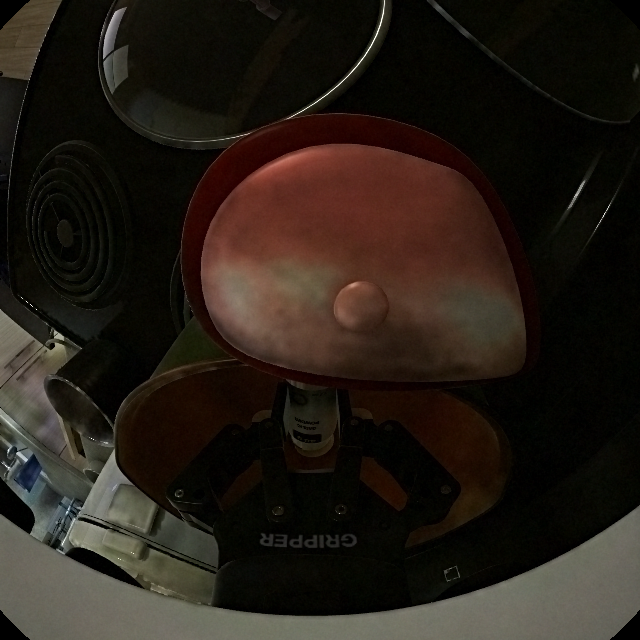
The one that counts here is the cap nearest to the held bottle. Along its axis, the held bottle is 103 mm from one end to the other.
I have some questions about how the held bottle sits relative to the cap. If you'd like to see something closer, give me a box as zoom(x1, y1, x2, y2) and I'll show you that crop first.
zoom(250, 340, 390, 480)
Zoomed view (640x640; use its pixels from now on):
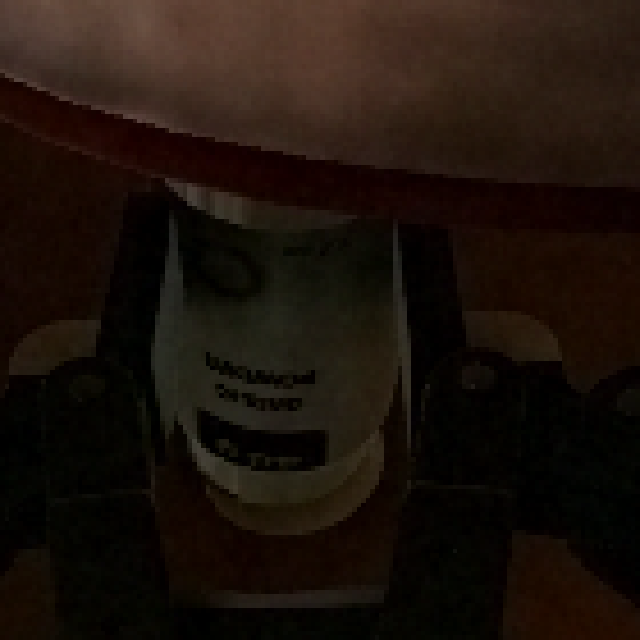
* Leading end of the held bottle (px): (279, 426)
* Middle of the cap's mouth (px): (283, 426)
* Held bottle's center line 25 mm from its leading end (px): (281, 361)
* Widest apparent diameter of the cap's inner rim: 189 px
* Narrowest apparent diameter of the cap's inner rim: 142 px
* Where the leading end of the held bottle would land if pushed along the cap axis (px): (285, 446)
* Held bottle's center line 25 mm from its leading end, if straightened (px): (257, 345)
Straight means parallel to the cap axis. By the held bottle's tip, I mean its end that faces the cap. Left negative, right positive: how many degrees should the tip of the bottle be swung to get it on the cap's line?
8°
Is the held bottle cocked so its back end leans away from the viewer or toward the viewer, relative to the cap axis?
Toward
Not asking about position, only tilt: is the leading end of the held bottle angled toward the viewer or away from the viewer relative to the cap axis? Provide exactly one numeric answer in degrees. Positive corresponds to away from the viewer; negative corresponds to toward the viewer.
+11
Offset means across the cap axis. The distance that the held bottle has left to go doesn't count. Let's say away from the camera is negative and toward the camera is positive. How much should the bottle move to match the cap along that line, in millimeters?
-5 mm
